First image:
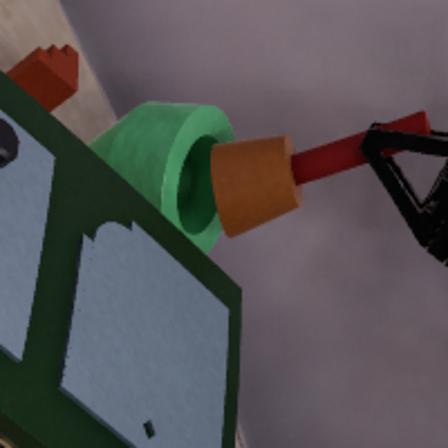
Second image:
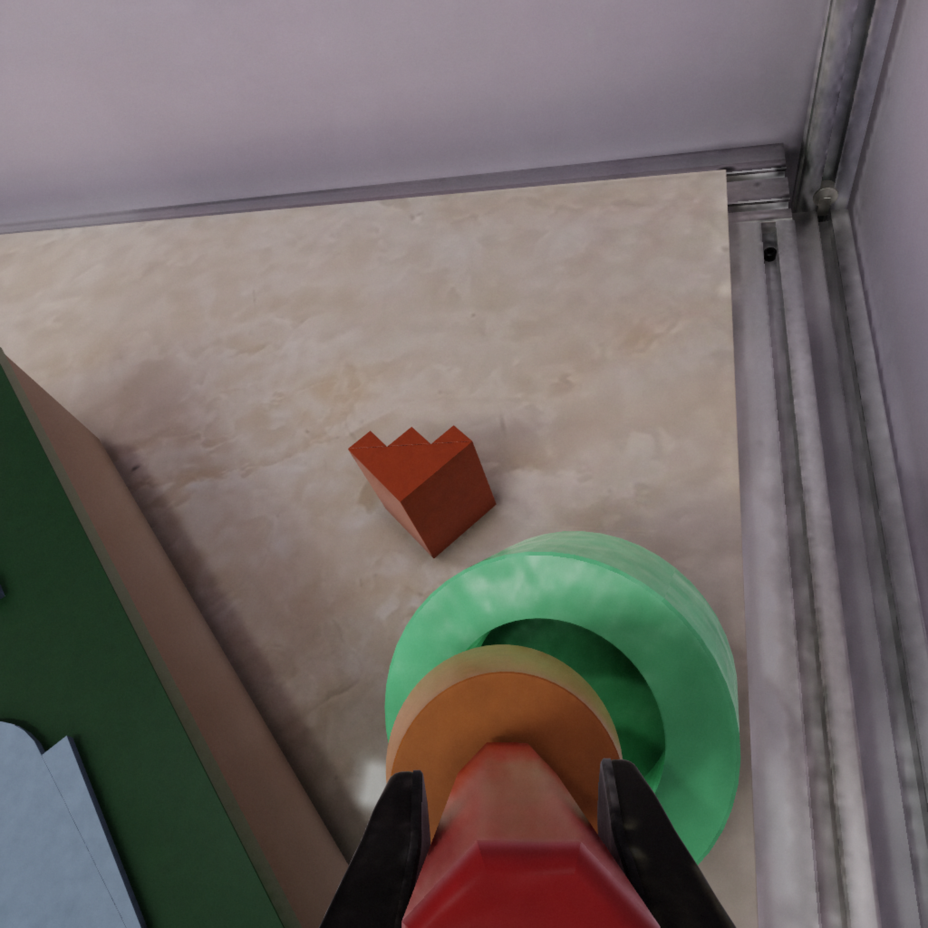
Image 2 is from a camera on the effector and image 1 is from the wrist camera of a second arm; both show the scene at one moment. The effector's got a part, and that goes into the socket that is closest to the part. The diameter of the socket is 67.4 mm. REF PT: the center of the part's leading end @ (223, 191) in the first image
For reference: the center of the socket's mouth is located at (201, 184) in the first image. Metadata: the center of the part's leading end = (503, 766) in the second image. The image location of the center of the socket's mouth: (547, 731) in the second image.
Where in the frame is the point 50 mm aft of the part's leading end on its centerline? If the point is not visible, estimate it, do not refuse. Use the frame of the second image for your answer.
(507, 793)
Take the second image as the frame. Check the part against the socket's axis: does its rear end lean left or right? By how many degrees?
right, 16 degrees
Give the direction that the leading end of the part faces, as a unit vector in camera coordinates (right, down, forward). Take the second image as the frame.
[0.04, 0.28, 0.96]
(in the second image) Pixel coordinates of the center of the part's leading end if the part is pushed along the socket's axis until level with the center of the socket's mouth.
(525, 734)
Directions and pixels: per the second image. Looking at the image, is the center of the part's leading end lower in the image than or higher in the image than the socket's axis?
lower
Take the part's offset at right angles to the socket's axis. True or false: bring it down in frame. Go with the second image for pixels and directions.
False
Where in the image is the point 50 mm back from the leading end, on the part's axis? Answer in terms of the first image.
(291, 171)
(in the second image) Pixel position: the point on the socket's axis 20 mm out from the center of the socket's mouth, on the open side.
(530, 759)
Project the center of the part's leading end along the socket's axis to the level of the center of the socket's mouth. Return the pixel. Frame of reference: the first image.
(196, 188)
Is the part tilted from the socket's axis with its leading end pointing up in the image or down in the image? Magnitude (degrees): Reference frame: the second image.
down, 18 degrees
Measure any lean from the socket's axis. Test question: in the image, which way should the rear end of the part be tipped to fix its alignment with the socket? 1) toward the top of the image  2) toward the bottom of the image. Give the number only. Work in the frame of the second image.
2
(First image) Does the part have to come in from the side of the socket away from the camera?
No
